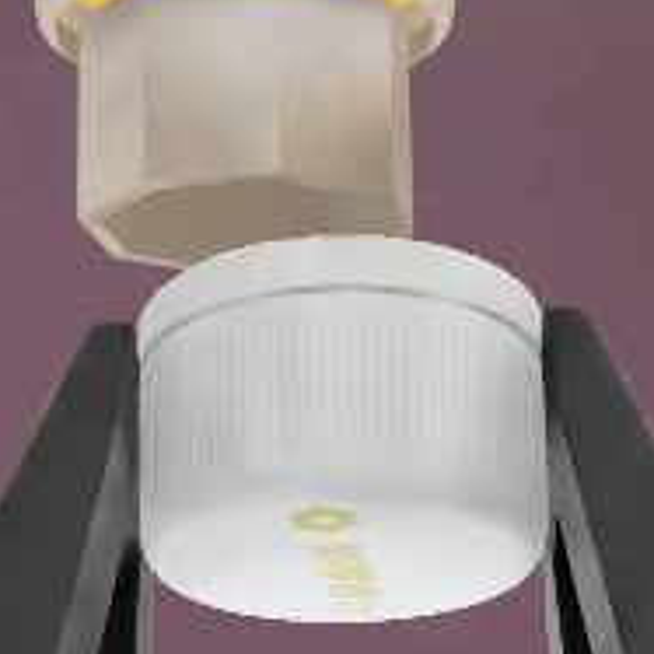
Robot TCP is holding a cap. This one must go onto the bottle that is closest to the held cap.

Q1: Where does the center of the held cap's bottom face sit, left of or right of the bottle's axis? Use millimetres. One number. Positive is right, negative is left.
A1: 7.0
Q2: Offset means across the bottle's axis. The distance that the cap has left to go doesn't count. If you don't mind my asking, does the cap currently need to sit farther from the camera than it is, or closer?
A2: closer
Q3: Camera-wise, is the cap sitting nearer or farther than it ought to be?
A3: farther
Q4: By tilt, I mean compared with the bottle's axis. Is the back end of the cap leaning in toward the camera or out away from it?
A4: toward
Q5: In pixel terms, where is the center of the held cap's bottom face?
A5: (341, 329)
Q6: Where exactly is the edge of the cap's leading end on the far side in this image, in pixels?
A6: (338, 410)
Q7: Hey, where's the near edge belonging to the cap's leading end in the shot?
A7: (344, 233)
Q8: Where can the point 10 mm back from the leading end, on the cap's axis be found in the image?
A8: (342, 449)
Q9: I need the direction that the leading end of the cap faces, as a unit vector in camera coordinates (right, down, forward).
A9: [-0.01, -0.92, 0.40]
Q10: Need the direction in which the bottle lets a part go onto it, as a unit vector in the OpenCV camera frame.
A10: [-0.02, -0.98, 0.22]
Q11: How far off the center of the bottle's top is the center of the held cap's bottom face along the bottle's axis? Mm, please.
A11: 7.3 mm
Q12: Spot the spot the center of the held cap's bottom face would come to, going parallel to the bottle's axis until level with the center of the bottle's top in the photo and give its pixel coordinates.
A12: (339, 239)
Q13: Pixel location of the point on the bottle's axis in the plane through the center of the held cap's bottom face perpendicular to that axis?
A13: (249, 319)
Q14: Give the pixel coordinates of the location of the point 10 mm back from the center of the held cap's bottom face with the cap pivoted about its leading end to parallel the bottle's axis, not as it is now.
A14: (343, 456)
